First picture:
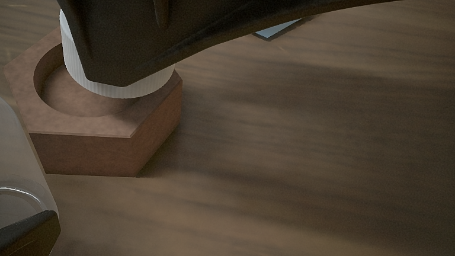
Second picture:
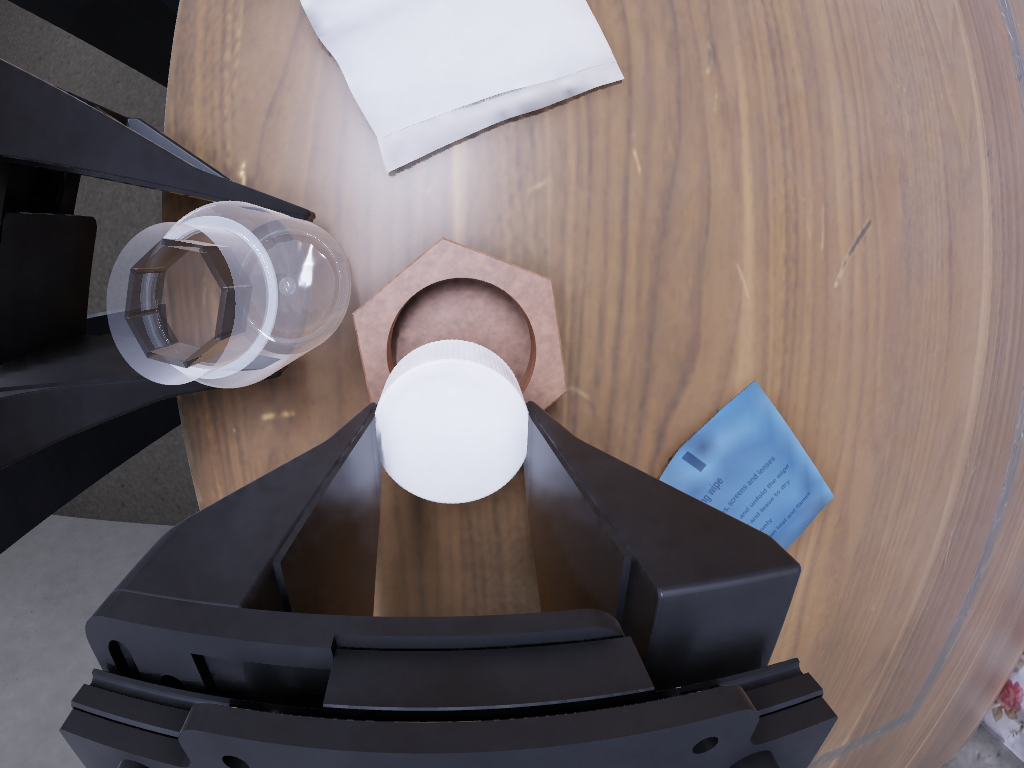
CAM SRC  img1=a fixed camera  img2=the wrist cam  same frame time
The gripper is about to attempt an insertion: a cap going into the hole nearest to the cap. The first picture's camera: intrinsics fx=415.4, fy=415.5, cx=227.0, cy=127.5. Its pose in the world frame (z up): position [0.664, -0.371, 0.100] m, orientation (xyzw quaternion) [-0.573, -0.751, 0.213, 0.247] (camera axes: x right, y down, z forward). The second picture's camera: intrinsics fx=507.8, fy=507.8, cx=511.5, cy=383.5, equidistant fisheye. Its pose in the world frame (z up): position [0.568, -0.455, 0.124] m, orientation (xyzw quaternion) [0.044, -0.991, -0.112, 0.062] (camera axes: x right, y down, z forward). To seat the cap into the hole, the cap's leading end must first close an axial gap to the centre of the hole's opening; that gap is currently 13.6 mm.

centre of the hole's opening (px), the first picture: [94, 73]
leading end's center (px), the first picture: [121, 57]
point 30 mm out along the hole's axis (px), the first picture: [82, 6]
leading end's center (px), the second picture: [452, 408]
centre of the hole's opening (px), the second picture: [461, 353]
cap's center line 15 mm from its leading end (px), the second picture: [451, 431]
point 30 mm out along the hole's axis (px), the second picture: [463, 375]
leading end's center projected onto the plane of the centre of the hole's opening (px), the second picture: [452, 395]
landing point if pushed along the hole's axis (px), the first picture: [124, 84]
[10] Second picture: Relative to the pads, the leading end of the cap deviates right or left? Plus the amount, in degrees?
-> 0.0°
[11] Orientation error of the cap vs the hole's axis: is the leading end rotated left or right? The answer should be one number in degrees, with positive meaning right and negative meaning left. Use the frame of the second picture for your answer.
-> +0.3
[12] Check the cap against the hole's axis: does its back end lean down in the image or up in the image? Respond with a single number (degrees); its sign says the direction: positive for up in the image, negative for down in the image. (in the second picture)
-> -5.7
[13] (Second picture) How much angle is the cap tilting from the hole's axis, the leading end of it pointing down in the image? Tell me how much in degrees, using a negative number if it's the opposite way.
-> -5.7
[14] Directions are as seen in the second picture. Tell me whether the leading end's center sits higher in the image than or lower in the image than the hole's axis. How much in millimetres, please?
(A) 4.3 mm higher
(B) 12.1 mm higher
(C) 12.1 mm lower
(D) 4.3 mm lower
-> C
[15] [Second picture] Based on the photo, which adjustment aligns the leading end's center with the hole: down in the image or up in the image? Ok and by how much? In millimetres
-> up, 12.1 mm
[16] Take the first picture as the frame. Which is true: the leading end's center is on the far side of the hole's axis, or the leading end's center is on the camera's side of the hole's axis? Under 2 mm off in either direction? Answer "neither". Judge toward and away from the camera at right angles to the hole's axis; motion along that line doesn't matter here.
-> camera's side
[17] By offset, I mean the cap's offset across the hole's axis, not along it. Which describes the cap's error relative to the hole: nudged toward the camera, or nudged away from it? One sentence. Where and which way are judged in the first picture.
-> It's nudged toward the camera.
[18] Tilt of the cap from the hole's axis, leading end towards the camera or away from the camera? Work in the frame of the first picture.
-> away
